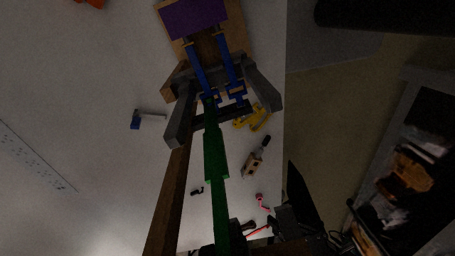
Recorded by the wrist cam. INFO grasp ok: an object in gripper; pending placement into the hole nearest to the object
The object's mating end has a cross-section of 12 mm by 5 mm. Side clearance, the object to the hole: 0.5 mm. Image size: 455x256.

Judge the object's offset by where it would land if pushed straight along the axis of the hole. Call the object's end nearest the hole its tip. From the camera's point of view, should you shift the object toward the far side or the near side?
The far side
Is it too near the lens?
Yes
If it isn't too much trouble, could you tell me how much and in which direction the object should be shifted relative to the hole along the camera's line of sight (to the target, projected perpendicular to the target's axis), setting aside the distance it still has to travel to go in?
3 mm away from the camera
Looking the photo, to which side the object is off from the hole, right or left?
Left
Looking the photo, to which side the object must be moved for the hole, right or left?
Right
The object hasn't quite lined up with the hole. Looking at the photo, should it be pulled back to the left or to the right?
It should be pulled back to the right.
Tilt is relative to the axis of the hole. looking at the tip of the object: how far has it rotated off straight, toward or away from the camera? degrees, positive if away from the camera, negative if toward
-9°
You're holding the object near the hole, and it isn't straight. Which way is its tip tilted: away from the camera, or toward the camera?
toward
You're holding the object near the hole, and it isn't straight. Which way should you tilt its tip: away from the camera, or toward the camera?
away
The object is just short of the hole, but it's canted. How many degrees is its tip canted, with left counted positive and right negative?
+3°
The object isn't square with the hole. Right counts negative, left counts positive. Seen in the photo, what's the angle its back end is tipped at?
-3°
